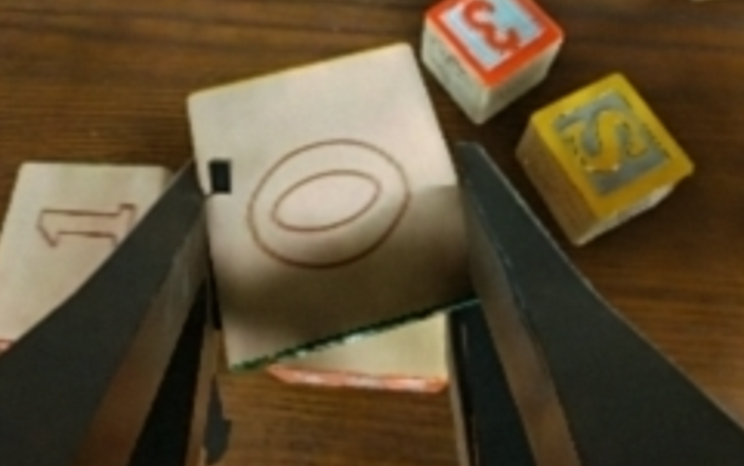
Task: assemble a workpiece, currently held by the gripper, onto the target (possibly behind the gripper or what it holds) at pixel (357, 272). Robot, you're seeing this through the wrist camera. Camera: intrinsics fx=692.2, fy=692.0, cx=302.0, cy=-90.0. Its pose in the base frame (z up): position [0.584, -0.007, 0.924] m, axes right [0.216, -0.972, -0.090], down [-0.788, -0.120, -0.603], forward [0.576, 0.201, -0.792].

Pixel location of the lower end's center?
(325, 228)
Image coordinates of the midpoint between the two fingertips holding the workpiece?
(333, 192)
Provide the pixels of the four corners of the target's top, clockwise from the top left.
(281, 178), (438, 184), (449, 383), (265, 371)
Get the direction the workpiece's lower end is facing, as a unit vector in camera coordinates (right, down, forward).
[0.01, 0.55, 0.83]
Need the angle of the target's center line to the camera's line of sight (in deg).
10
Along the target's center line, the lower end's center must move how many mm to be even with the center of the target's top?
Unclear from nearly end-on: about 18 to 32 mm. A look from the side would settle it.
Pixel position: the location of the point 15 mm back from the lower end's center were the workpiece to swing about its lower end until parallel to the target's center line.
(318, 202)
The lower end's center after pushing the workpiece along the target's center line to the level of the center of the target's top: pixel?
(332, 256)
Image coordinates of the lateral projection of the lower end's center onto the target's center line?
(354, 246)
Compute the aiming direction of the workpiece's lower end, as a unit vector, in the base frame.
[0.04, 0.10, -0.99]
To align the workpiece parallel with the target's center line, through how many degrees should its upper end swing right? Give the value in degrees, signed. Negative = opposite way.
-5
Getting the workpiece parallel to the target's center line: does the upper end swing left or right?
left
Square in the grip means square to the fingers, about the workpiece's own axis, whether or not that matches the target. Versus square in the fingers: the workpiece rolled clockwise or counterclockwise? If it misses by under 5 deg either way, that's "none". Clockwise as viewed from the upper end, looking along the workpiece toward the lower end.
counterclockwise
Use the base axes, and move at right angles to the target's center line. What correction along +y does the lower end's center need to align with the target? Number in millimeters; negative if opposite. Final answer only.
-5
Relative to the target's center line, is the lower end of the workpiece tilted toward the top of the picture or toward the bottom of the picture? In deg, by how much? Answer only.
4 deg up
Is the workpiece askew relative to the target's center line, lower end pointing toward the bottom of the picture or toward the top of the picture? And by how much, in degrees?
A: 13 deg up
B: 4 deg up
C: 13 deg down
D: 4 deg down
B
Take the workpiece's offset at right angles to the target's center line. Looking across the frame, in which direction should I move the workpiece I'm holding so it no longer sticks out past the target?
To the right.
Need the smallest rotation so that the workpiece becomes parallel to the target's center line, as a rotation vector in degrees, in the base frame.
[-5, 3, 0]
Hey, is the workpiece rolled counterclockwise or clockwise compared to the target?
counterclockwise
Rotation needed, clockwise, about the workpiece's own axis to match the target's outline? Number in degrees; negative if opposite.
17
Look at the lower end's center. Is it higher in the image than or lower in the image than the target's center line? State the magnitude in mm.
3 mm higher
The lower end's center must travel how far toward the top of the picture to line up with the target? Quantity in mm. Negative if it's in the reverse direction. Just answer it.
-3
